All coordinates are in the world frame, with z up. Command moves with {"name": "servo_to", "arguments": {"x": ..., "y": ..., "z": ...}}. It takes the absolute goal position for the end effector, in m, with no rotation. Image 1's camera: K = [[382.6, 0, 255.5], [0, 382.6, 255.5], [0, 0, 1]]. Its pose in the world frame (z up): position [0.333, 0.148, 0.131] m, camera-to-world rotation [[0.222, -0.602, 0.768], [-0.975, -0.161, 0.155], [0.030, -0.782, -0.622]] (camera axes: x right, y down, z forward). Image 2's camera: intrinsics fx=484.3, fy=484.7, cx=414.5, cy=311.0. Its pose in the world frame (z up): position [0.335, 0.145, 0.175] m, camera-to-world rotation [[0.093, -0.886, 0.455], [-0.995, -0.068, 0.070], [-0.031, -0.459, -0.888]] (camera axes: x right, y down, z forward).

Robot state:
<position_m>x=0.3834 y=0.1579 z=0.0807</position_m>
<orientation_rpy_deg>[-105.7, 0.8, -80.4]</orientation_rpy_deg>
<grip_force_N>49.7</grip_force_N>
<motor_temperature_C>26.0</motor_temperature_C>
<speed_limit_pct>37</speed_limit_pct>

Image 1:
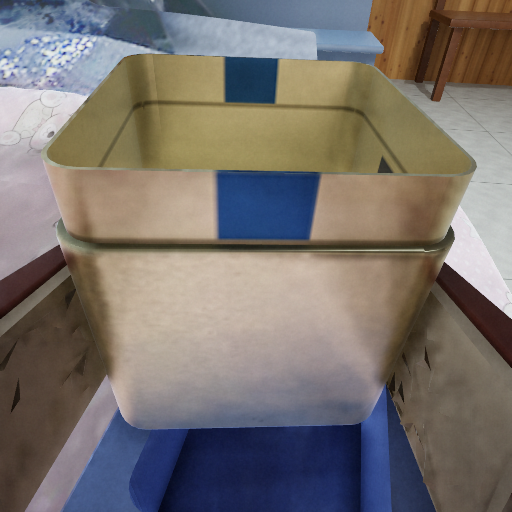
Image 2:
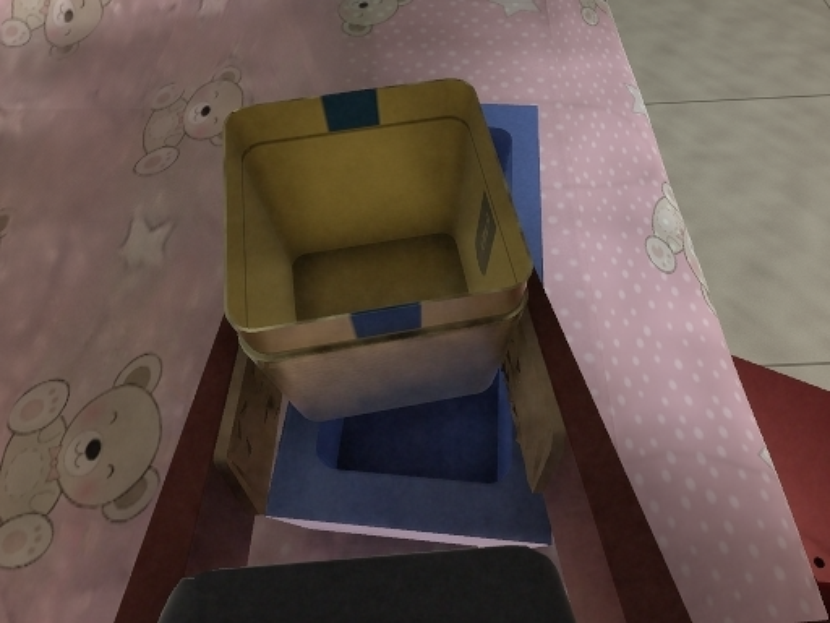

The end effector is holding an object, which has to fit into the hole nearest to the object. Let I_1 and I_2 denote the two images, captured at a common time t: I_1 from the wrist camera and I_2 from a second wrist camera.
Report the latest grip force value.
49.7 N

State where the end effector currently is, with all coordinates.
x=0.3834 y=0.1579 z=0.0807

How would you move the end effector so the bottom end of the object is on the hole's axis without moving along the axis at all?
{"name": "servo_to", "arguments": {"x": 0.3721, "y": 0.1487, "z": 0.0807}}
